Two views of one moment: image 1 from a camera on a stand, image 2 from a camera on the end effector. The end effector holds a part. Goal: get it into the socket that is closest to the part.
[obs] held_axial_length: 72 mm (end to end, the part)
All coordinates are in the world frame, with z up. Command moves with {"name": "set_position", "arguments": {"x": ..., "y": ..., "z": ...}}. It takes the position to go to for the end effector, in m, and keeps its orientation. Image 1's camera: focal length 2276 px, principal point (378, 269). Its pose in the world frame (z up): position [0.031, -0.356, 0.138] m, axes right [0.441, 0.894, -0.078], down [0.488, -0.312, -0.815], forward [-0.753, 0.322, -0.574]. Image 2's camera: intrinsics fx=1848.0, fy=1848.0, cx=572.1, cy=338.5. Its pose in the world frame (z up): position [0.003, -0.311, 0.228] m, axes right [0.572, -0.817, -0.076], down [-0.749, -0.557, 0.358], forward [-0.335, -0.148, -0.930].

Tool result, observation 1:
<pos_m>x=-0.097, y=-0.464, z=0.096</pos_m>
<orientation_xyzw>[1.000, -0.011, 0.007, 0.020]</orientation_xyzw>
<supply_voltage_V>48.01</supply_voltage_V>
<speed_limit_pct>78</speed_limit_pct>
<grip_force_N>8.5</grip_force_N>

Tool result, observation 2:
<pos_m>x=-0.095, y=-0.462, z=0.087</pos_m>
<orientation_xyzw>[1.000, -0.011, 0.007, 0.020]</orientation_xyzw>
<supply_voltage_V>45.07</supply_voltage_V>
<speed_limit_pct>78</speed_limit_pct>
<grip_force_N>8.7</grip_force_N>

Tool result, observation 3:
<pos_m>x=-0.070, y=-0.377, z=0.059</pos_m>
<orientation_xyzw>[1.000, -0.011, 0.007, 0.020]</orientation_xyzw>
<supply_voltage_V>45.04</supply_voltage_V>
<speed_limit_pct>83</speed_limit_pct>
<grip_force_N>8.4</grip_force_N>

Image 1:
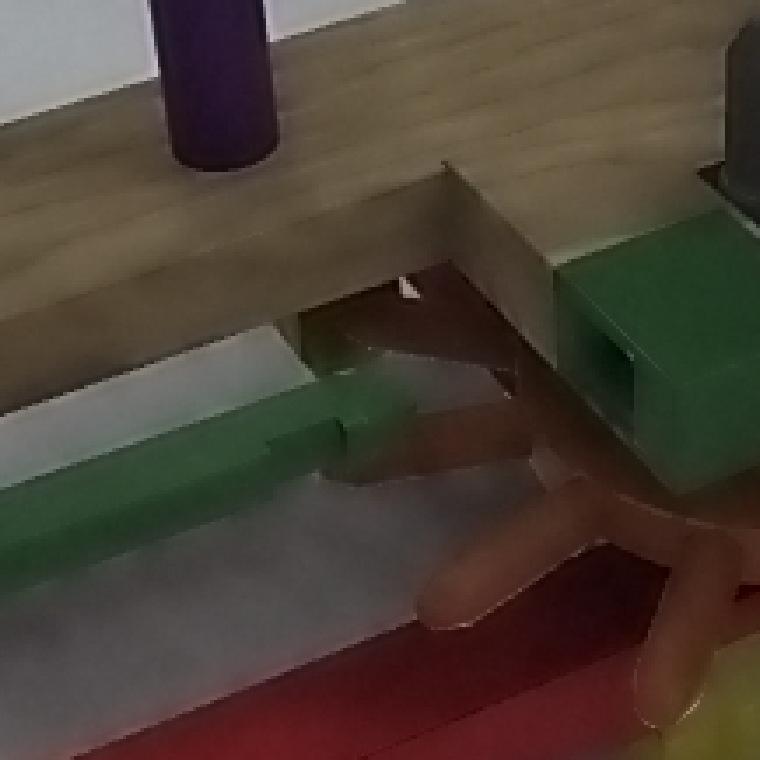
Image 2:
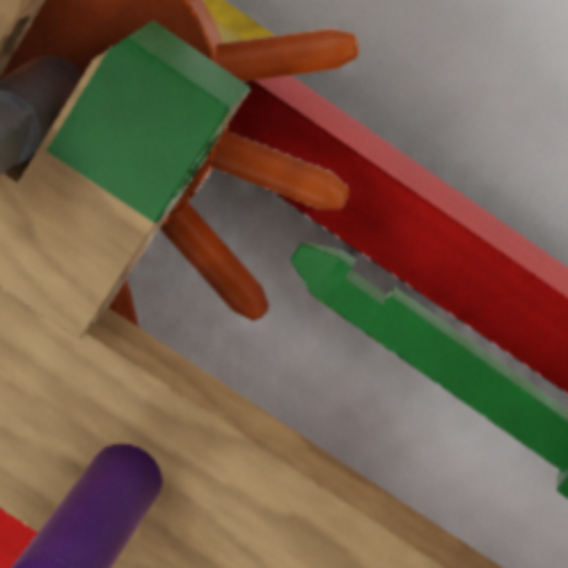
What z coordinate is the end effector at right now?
0.059

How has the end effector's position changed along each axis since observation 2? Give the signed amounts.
x=0.025, y=0.085, z=-0.028
